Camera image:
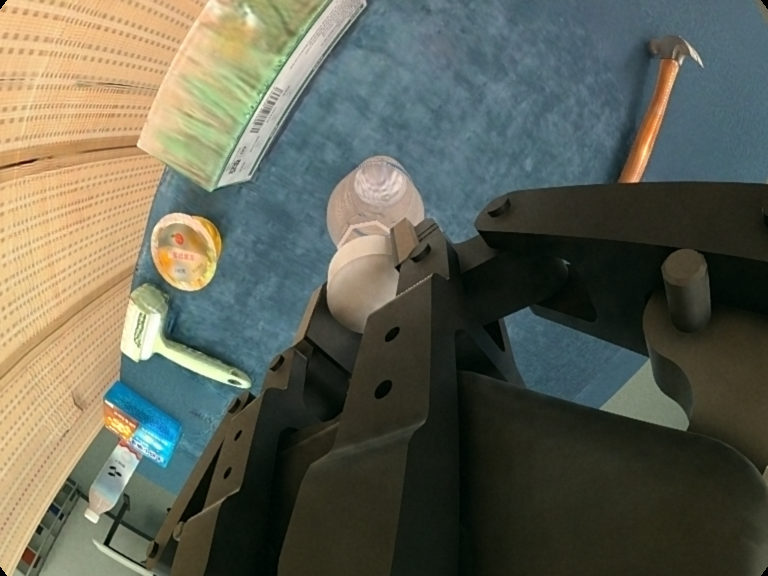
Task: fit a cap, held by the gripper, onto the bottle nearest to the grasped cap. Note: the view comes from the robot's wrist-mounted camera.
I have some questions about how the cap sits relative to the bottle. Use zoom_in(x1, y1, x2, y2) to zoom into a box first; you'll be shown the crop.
zoom_in(290, 200, 440, 350)
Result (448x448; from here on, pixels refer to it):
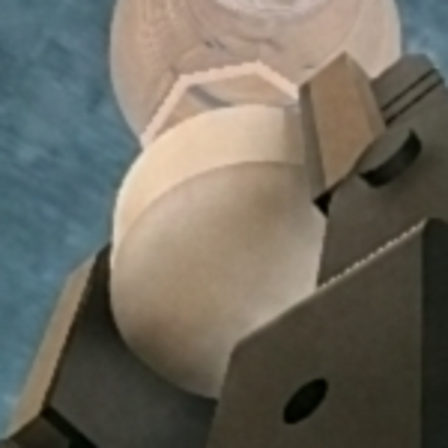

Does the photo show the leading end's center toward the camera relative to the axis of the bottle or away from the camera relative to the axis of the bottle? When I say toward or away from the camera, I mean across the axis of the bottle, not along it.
away

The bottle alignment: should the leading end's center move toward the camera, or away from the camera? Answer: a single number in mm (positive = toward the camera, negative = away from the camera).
4

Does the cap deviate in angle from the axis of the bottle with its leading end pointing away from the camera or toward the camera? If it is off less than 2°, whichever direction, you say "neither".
toward

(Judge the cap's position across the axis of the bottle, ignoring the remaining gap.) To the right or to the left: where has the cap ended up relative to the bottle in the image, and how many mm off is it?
To the right, 2 mm

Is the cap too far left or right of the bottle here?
right

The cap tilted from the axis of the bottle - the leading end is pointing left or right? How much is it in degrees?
left, 8°

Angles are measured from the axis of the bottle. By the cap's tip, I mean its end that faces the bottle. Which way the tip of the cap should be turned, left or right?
It should be turned to the right.
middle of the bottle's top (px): (238, 157)
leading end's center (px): (246, 226)
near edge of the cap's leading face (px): (265, 105)
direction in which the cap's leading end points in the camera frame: [-0.11, -0.55, 0.83]
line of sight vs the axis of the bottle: 19°
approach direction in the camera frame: [0.01, -0.43, 0.90]
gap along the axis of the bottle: 13 mm
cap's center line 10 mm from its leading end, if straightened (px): (242, 263)
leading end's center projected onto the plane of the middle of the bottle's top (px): (251, 187)
